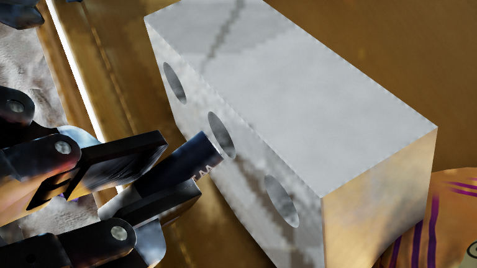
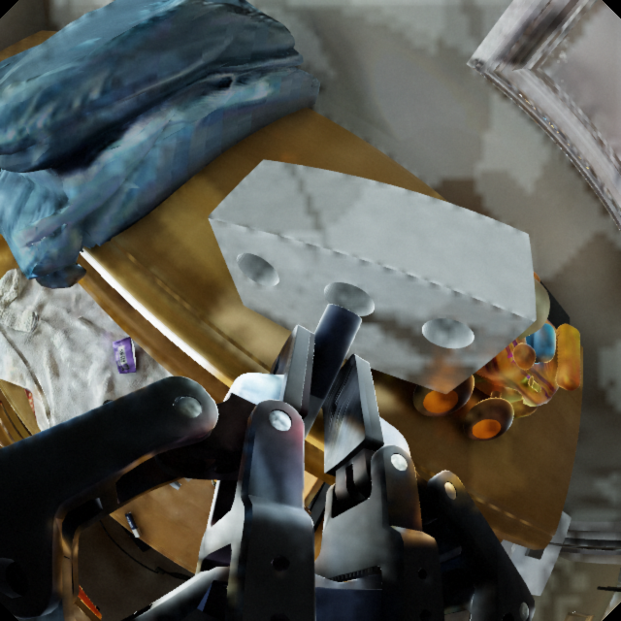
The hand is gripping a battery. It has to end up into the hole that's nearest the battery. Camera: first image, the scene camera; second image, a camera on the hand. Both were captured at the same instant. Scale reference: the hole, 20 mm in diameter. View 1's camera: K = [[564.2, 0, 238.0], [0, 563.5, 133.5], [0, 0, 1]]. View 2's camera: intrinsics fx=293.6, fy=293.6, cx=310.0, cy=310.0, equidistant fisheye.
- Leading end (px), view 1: [214, 144]
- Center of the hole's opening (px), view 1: [221, 135]
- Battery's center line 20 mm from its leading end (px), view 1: [171, 176]
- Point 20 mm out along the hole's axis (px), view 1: [174, 160]
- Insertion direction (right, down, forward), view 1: [0.84, -0.46, 0.29]
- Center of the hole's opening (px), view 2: [348, 300]
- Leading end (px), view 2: [345, 311]
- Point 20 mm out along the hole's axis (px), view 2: [329, 346]
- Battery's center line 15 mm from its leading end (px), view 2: [328, 348]
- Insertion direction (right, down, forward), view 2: [0.40, -0.80, 0.46]
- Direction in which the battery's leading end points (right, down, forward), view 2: [0.43, -0.89, 0.15]
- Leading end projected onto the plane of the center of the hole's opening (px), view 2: [348, 303]
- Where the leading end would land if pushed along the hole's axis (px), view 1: [222, 139]
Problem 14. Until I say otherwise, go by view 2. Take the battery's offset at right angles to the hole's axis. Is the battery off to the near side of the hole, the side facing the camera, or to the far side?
far
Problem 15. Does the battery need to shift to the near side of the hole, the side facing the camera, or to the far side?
near
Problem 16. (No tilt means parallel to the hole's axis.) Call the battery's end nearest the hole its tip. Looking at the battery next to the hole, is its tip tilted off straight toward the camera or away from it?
Its tip is tilted off toward the camera.
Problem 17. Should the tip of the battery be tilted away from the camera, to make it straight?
Yes
